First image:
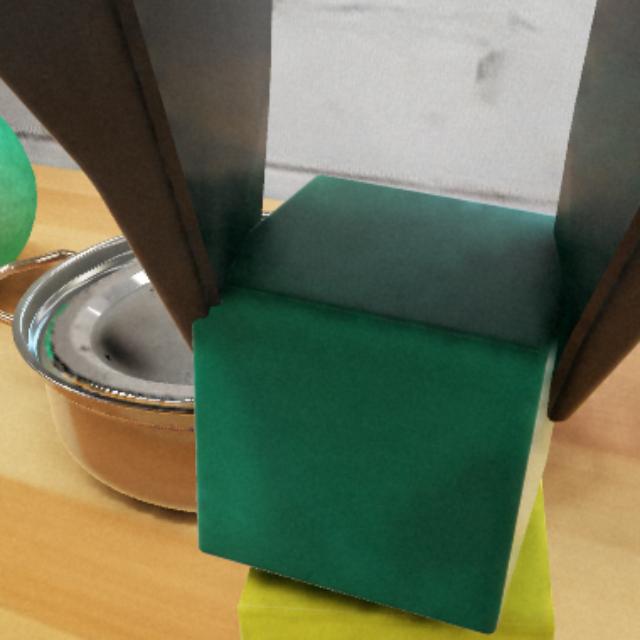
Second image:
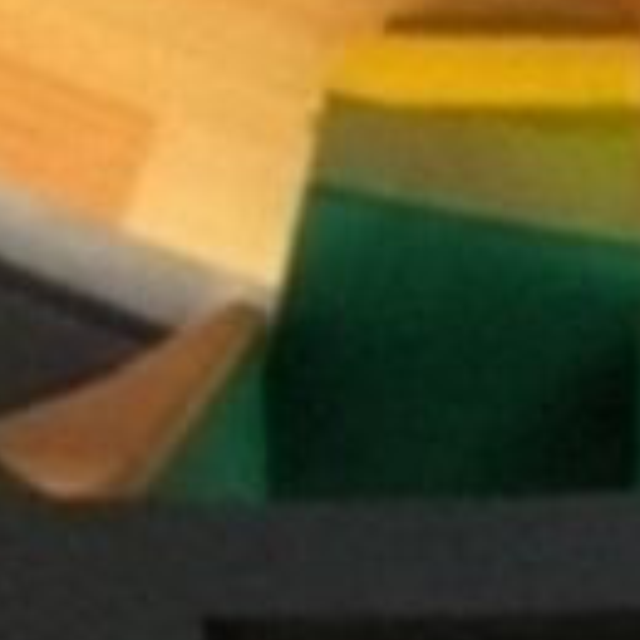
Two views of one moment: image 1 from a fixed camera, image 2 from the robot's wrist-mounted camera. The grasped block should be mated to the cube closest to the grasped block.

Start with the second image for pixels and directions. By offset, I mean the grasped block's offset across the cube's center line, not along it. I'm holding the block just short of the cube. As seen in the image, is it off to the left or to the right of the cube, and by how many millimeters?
To the left, 1.8 mm
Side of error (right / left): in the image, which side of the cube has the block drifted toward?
Left
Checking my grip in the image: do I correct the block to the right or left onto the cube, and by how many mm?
Right, 1.8 mm
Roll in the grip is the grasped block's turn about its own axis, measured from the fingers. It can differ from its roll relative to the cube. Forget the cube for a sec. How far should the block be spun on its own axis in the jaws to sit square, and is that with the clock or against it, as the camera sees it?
13 degrees against the clock
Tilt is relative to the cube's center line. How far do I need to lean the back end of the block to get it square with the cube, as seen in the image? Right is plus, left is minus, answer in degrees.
-5°
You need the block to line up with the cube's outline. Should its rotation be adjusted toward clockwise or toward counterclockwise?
It should be adjusted toward counterclockwise.
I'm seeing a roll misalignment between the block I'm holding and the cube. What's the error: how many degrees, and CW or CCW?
12° CW
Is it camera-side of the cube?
No.
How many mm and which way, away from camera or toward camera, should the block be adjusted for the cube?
0.6 mm toward the camera.
